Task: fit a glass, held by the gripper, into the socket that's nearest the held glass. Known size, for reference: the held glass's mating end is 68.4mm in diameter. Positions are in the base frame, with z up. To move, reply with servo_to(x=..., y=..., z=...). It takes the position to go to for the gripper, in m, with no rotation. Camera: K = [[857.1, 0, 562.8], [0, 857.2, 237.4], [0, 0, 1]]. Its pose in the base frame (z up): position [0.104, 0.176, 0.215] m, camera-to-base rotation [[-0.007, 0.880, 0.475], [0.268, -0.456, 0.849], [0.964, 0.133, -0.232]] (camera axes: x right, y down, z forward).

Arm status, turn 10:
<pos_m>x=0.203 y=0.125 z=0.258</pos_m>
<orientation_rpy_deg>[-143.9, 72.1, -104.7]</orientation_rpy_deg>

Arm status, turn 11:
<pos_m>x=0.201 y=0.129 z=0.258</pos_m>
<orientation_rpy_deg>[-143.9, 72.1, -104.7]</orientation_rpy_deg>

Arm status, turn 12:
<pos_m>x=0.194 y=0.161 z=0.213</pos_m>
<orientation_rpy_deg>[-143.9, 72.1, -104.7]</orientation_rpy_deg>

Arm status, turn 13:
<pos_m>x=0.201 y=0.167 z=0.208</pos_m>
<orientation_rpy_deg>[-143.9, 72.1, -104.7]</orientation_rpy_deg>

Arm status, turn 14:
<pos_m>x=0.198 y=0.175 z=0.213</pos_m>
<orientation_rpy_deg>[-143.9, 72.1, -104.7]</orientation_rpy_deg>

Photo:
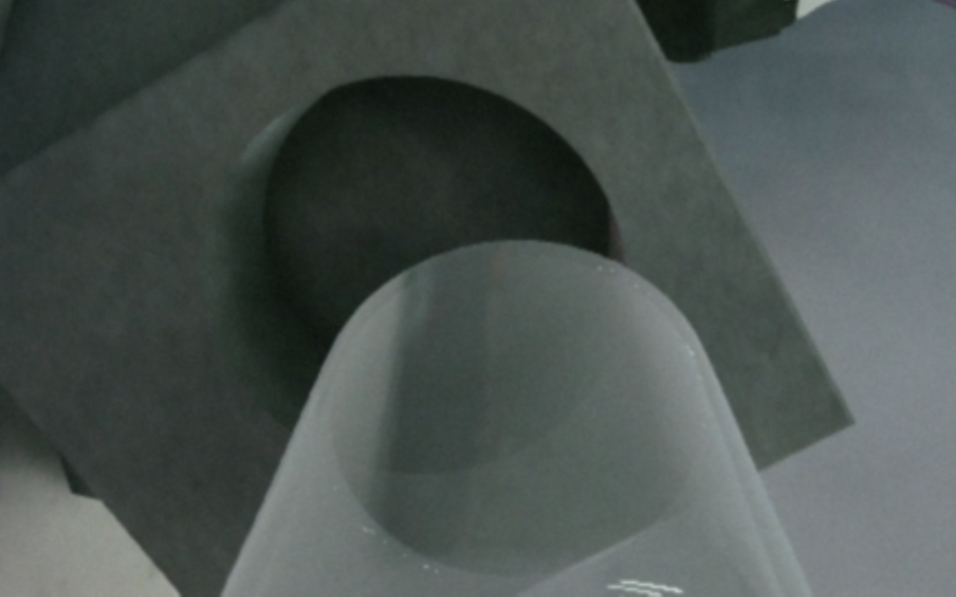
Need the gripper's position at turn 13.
x=0.201 y=0.167 z=0.208
